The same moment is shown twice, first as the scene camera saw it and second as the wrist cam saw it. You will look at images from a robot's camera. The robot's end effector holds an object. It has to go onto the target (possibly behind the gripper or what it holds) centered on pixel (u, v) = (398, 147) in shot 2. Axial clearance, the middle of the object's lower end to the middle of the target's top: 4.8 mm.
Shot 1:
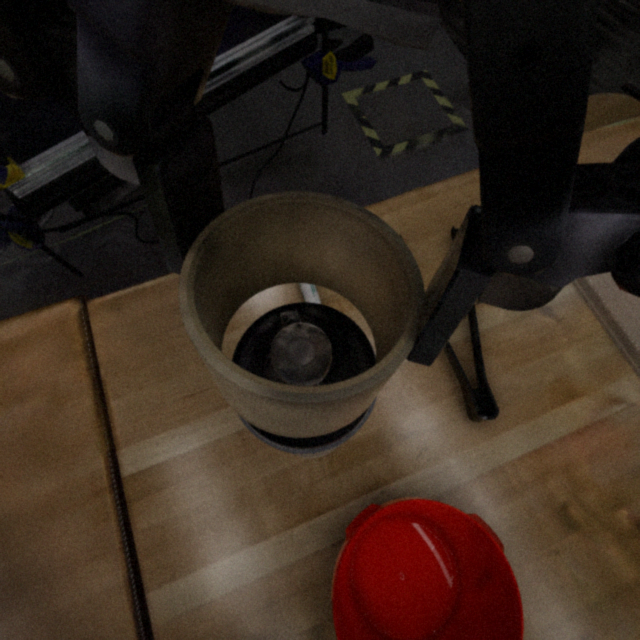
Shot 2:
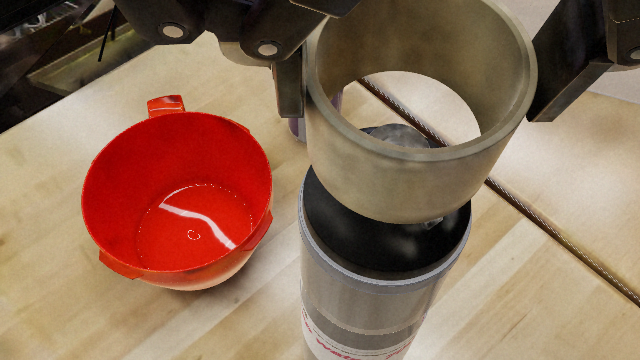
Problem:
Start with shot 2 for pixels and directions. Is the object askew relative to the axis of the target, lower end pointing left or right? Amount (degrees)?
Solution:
0°

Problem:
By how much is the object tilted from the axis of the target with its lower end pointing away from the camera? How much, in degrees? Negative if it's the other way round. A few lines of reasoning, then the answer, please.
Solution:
Lower end at [399, 138]
30 mm back along its center line: [410, 89]
If it were straight, that would be at [413, 79]
The difference has a component of 9.7 px toward the camera
At about 2.49 px/mm, that's 9.7 / 2.49 = 3.9 mm
Its upper end leans asin(3.9 / 30) = 7° that way, so its lower end points away from the camera
Final answer: 7
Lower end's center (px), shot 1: [300, 348]
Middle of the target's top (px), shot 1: [300, 350]
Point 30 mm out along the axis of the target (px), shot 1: [296, 322]
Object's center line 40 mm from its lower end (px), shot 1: [305, 292]
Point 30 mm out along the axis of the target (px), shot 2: [411, 91]
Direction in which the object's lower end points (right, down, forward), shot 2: [0.02, 0.42, 0.91]
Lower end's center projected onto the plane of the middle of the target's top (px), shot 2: [397, 146]
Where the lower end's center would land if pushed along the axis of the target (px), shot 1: [300, 351]
